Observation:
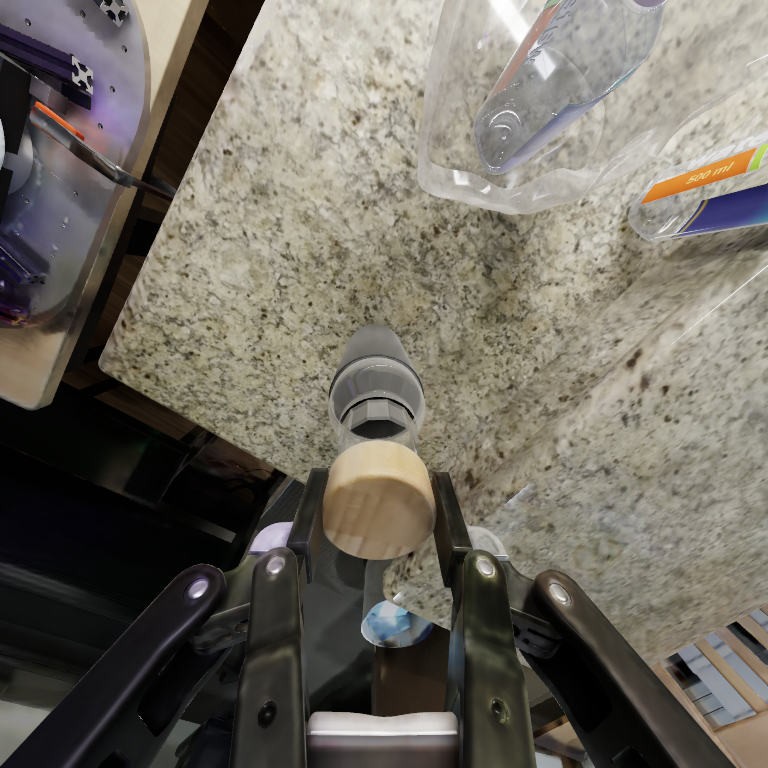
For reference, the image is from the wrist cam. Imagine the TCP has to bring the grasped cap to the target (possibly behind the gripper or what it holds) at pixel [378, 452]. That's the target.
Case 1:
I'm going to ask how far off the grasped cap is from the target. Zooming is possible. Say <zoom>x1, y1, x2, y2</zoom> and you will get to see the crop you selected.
<zoom>290, 340, 480, 530</zoom>
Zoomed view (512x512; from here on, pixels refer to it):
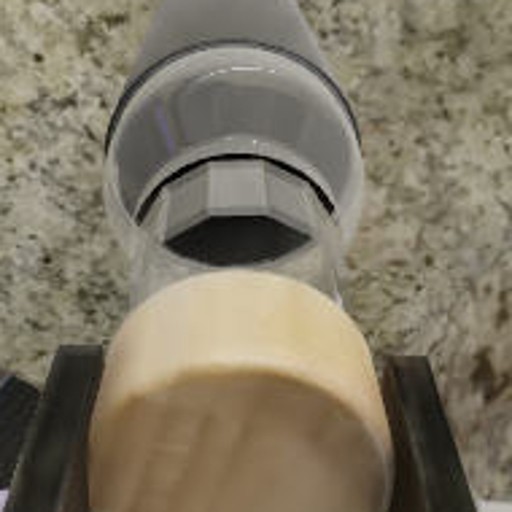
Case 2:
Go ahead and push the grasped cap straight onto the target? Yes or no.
No. Move the grasped cap 10.3 mm to the near side. Then push it straight on.
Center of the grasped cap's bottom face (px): (238, 381)
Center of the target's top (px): (239, 304)
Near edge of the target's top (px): (236, 203)
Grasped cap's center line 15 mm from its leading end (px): (238, 447)
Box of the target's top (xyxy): [128, 206, 350, 392]
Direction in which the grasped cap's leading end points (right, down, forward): [-0.02, -0.37, 0.93]
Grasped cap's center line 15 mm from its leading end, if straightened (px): (240, 446)
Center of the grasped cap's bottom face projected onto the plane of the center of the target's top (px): (237, 348)
